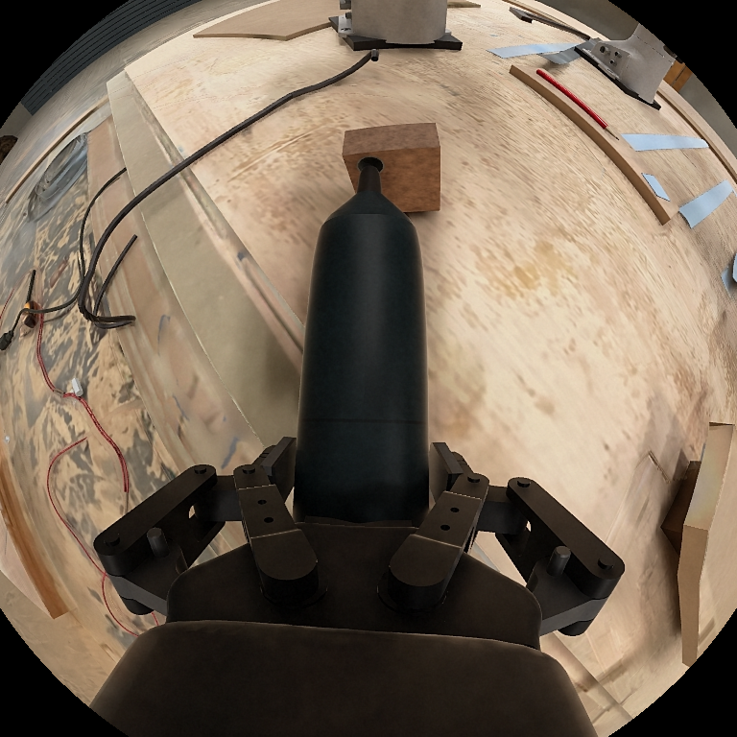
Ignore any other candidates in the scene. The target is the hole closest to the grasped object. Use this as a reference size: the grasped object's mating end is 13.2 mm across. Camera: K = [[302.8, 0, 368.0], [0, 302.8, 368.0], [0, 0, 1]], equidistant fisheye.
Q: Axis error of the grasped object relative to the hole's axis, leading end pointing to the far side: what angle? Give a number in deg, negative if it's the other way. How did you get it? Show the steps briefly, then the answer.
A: If it were straight, the grasped object would be seen about 43° from end-on
It's seen about 39° from end-on
Its rear end leans 43 - 39 = 4° to the near side, so its leading end points to the far side
Answer: 4
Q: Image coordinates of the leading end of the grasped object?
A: [369, 171]
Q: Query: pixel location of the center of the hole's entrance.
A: [370, 166]
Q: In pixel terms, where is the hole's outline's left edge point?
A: [357, 165]
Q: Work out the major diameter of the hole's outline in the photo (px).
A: 25
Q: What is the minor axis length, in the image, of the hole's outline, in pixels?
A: 17
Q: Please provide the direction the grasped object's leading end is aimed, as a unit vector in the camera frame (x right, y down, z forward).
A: [0.02, -0.97, 0.24]
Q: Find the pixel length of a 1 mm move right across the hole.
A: 1.7
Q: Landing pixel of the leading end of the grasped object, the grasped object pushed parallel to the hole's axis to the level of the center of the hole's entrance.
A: [370, 167]
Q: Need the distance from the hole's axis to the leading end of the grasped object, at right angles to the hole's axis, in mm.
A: 1.7
